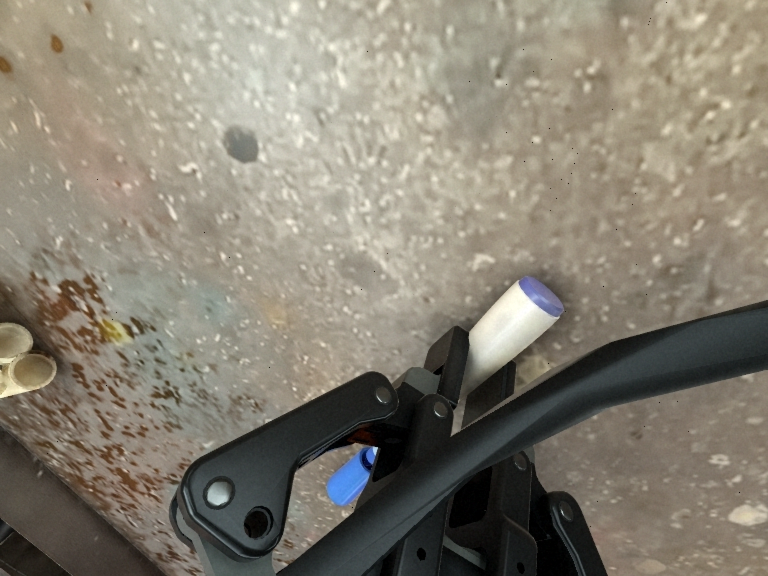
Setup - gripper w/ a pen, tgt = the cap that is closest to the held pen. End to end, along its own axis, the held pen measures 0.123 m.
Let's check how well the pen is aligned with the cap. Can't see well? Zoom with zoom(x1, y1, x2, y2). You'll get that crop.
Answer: zoom(310, 420, 410, 520)
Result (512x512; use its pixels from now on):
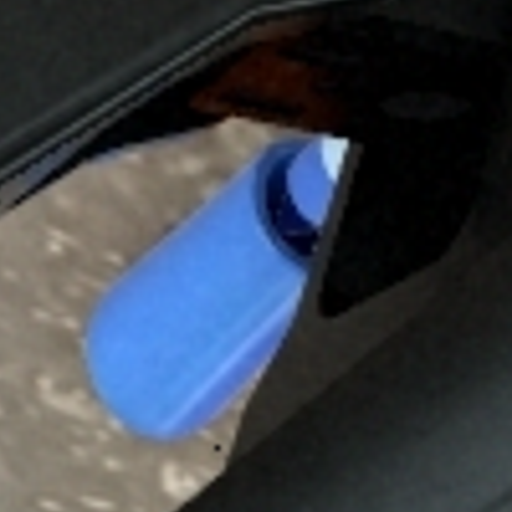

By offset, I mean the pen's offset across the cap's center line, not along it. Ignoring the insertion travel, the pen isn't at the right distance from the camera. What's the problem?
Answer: It's too close to the camera.

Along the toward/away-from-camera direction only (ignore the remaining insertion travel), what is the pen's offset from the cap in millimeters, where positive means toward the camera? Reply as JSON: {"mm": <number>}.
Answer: {"mm": 8}

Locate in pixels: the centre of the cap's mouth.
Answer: [313, 205]

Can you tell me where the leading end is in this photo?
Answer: [283, 227]

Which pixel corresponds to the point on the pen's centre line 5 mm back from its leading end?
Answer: [310, 201]

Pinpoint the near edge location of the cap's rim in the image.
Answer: [280, 237]

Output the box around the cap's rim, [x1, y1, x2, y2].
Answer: [264, 151, 361, 261]

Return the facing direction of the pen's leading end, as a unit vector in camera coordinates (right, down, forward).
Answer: [-0.54, 0.71, 0.45]

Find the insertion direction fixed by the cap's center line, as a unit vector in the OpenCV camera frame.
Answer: [-0.51, 0.70, 0.51]

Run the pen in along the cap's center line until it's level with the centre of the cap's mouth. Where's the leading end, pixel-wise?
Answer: [266, 244]
